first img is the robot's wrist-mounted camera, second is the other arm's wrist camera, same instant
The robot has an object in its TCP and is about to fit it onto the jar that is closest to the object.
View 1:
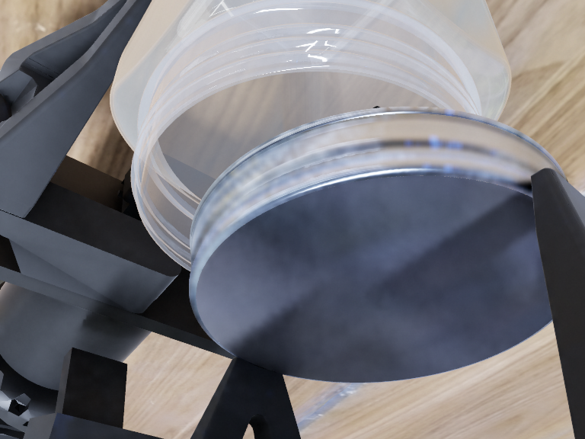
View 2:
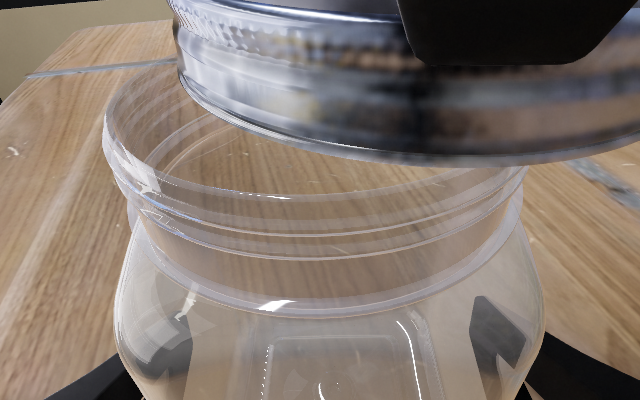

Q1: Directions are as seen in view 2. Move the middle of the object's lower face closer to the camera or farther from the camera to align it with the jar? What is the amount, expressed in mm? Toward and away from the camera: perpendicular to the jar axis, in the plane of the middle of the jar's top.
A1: Closer, 4.5 mm
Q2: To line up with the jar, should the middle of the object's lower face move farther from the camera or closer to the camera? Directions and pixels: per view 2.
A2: Closer
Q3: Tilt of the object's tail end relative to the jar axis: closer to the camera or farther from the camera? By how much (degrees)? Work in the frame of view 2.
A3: 0°
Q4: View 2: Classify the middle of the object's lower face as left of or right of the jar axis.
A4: Right
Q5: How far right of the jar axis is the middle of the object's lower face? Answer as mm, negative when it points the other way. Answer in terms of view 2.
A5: 17.5
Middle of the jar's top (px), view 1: [310, 209]
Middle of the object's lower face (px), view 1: [377, 246]
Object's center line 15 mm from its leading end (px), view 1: [385, 302]
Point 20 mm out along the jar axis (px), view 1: [313, 284]
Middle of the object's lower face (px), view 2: [408, 48]
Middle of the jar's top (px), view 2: [317, 76]
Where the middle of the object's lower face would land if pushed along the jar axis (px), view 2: [406, 66]
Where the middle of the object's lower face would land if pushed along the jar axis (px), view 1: [375, 234]
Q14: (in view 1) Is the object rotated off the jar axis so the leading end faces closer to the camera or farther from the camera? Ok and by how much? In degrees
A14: Closer, 1°
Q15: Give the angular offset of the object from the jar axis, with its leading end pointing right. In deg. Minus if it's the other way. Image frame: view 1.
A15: -1
